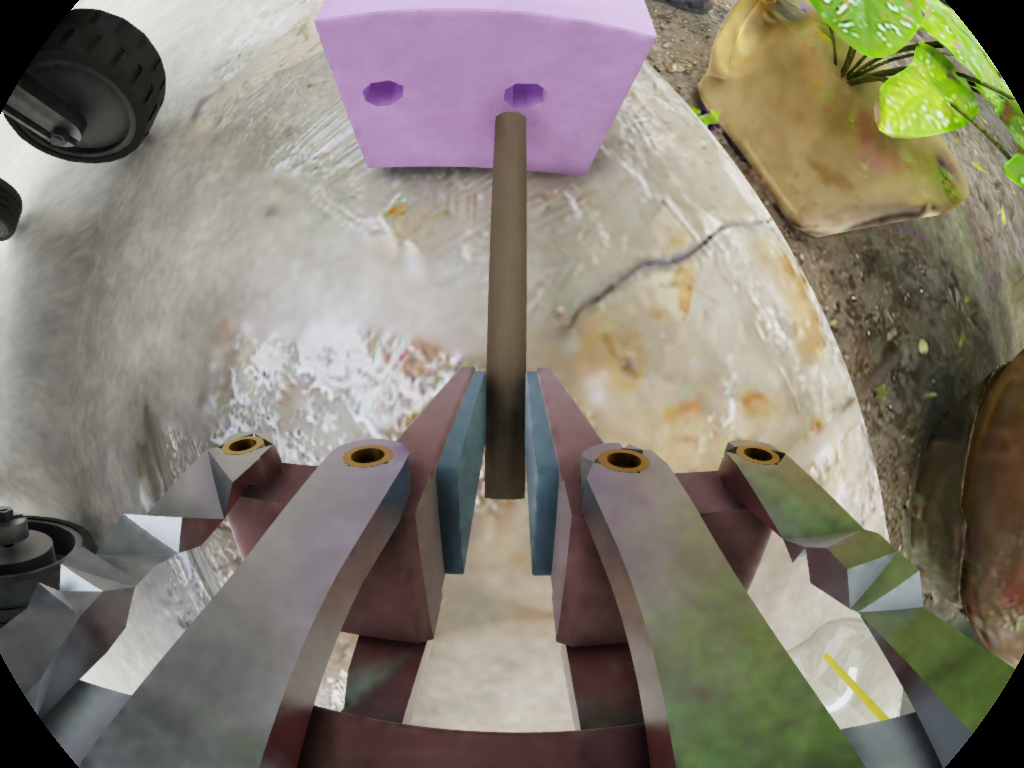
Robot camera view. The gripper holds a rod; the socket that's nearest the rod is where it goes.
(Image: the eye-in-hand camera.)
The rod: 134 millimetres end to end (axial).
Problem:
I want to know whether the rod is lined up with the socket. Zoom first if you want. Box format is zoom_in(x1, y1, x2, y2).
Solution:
zoom_in(410, 20, 590, 200)
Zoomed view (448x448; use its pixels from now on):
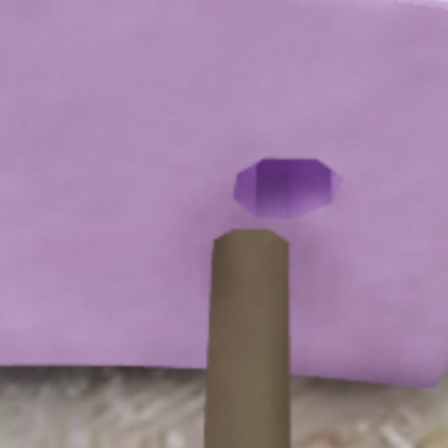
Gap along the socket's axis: 14 mm
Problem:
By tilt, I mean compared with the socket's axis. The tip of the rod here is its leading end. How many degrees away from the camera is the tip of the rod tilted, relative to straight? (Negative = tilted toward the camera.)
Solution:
5°
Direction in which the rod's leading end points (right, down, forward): [0.01, -0.99, 0.15]
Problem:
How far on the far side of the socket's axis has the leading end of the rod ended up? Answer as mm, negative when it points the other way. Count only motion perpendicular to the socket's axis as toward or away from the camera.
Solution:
0
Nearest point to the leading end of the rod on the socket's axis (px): [287, 249]
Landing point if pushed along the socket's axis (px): [251, 188]
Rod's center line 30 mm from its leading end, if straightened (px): [246, 403]
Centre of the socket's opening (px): [287, 188]
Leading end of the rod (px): [250, 249]
